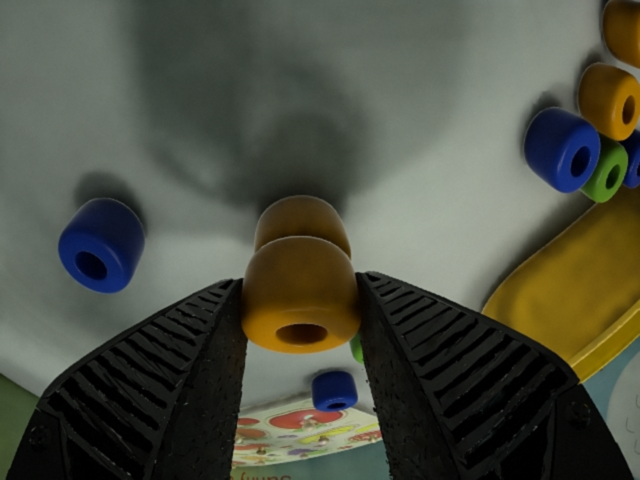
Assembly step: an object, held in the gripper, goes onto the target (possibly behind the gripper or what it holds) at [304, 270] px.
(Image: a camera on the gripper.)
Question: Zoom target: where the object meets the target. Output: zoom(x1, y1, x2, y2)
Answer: zoom(160, 180, 350, 370)
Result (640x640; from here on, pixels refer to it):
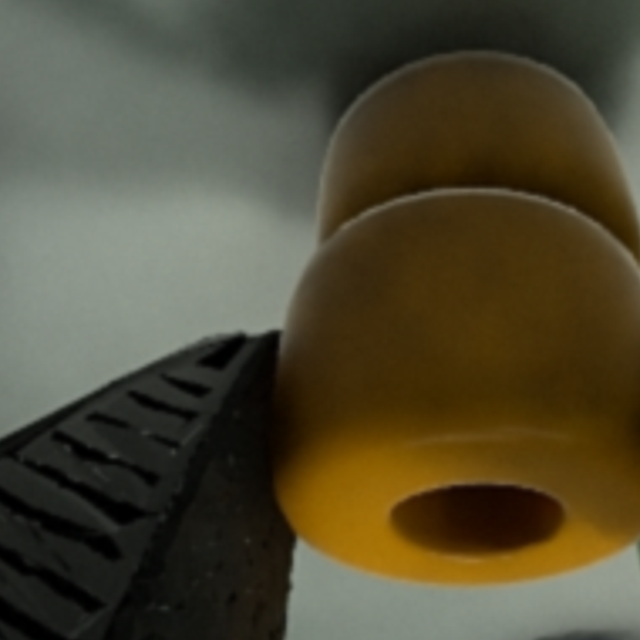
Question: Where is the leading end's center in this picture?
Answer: (469, 297)
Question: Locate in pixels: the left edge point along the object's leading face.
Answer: (300, 308)
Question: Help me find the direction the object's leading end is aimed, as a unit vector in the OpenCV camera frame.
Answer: [-0.07, -0.73, 0.68]
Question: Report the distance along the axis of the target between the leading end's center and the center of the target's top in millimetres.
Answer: 2.4 mm
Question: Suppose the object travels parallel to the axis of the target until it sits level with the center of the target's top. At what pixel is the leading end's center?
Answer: (466, 276)
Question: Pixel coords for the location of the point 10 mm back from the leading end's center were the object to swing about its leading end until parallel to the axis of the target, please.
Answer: (480, 396)
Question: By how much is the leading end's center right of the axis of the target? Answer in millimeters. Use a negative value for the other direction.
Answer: -1.3
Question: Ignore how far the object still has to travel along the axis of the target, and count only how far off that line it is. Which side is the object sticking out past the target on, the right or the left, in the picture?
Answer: left
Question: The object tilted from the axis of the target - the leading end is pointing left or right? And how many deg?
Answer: 4° right
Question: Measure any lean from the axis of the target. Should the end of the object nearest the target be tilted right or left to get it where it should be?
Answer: left
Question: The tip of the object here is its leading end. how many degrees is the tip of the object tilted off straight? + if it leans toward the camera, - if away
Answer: +8°
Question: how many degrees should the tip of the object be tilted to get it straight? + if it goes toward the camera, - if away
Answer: -8°
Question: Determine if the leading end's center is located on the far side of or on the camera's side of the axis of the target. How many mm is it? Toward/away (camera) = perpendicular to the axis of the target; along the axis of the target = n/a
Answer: 3.3 mm to the camera's side
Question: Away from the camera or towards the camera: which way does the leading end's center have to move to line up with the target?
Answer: Away
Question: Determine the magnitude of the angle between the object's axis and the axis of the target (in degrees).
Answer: 9
